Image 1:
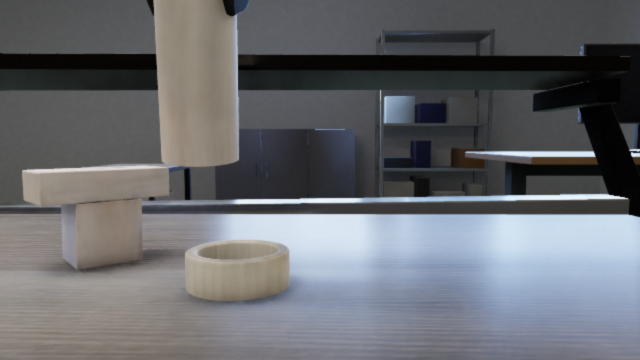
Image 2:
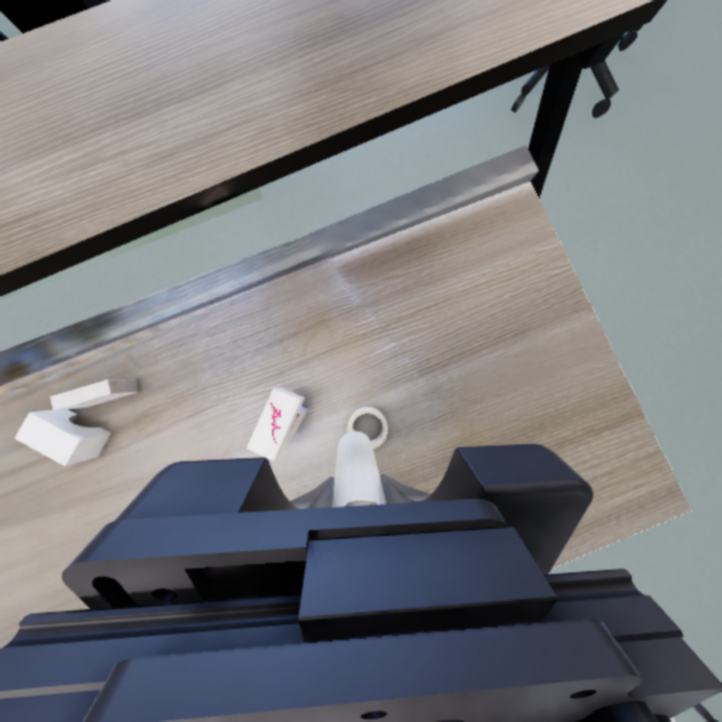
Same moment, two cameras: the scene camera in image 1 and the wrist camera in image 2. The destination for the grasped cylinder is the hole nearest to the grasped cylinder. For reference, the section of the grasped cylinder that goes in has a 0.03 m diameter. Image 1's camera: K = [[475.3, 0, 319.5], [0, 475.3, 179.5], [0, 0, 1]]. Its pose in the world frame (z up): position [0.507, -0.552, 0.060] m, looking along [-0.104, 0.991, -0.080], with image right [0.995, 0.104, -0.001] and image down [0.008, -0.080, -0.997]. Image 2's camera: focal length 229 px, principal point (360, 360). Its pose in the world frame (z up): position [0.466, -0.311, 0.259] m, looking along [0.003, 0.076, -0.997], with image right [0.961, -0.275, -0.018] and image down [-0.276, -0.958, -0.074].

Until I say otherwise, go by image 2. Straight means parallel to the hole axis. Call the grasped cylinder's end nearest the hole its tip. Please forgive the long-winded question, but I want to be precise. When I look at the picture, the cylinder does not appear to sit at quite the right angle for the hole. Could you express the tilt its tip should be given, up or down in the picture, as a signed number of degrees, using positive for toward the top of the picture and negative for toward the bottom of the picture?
-7°
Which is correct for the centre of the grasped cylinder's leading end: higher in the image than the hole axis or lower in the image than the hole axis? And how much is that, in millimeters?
Lower, 8.1 mm
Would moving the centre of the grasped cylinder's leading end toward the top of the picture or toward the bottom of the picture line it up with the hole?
Up
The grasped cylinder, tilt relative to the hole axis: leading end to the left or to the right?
Left
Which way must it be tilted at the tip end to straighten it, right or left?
right
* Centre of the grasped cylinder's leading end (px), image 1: (201, 159)
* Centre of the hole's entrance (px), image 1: (238, 249)
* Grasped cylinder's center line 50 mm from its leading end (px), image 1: (196, 29)
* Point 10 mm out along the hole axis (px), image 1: (237, 225)
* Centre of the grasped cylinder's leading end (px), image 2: (354, 447)
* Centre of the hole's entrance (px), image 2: (367, 429)
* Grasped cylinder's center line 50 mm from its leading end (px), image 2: (357, 480)
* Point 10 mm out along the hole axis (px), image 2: (367, 431)
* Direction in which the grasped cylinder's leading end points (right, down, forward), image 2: [-0.05, -0.05, 1.00]
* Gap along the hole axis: 37.2 mm
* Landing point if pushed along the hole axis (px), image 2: (356, 437)
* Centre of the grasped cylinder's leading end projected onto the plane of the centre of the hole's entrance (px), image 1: (203, 250)
